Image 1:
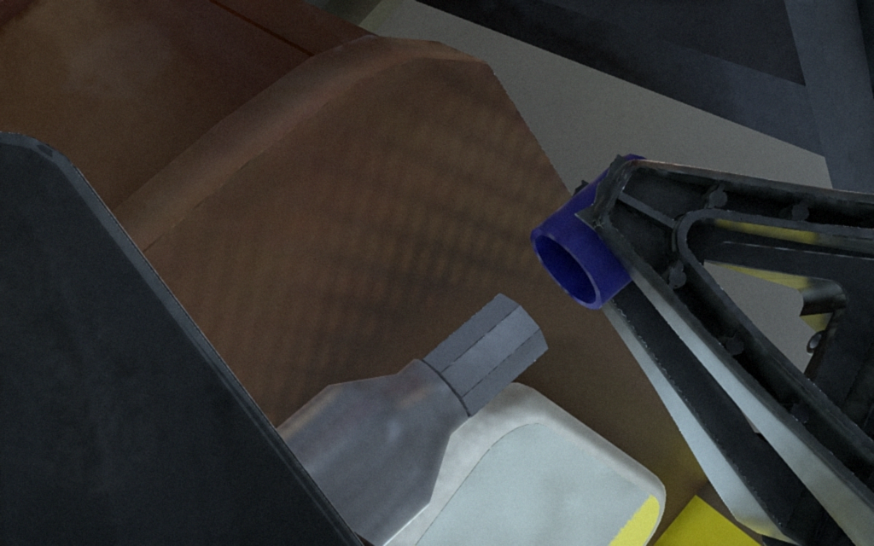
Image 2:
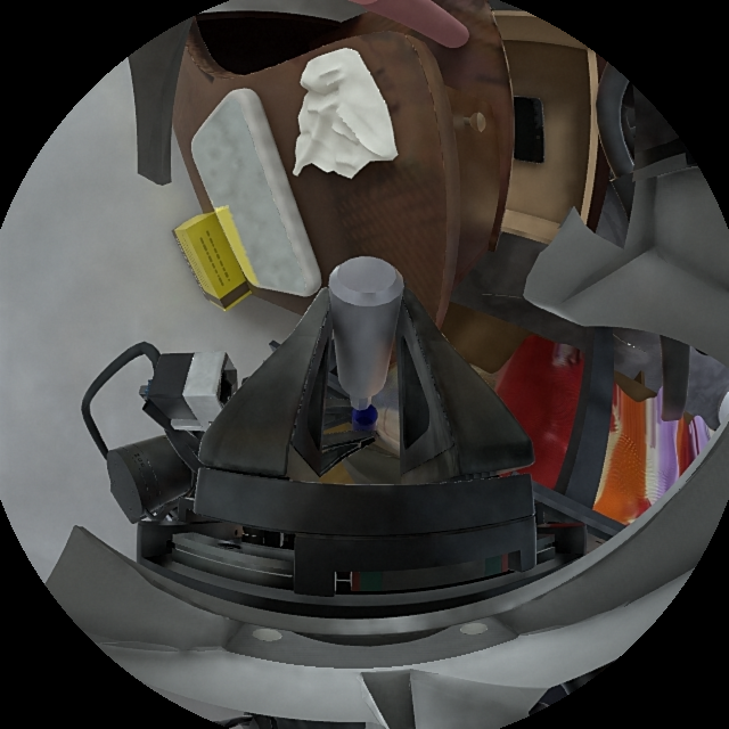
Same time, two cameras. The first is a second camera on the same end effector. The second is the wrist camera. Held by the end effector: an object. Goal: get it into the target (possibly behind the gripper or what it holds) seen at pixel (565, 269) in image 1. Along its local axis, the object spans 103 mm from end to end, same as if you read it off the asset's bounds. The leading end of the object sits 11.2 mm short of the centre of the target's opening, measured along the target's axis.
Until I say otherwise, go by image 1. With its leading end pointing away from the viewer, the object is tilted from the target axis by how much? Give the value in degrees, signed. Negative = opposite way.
+4

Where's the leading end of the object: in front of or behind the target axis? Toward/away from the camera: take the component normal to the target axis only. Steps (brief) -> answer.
Image 1: leading end at (520,323), target at (565,269)
Image 2: leading end at (360,400), target at (364,414)
Let g be the gap along the axis, d the offset away from image 1's camera, and s the offset downward in image 1
s ≈ 2.2 mm
In image 1 it looks 12.2 mm out along the axis: 0.95 g + 0.32 d = 12.2
In image 2 it looks 8.6 mm out along the axis: 0.44 g + 0.86 d - 0.26 s = 8.6
Solving: g = 11.2 mm, d = 4.9 mm
Answer: Behind

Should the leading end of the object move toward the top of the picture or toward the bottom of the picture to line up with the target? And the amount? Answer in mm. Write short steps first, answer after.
Leading end at (520,323), target at (565,269)
Gap along the axis ≈ 11.2 mm
Pushed straight in, it lands at (566,284)
Its miss has a component of 12.6 px toward the bottom of the picture
Scale that way ≈ 5.66 px/mm
Offset = 12.6 / 5.66 = 2.2 mm
Answer: Up, 2.2 mm

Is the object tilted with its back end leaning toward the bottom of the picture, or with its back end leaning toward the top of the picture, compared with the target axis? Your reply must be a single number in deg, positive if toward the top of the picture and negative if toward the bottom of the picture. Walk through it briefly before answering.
Leading end at (520,323)
30 mm back along its center line: (392,435)
If it were straight, that would be at (389,433)
The difference has a component of 3.8 px toward the bottom of the picture
At about 5.95 px/mm, that's 3.8 / 5.95 = 0.6 mm
Its back end leans asin(0.6 / 30) = 1° that way, so its leading end points toward the top of the picture
Answer: -1
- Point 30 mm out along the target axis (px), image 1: (434,378)
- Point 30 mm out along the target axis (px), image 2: (366,392)
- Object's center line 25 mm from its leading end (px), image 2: (361,383)
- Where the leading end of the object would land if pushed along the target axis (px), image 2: (360,408)

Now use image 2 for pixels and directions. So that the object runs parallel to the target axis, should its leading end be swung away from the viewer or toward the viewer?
Toward
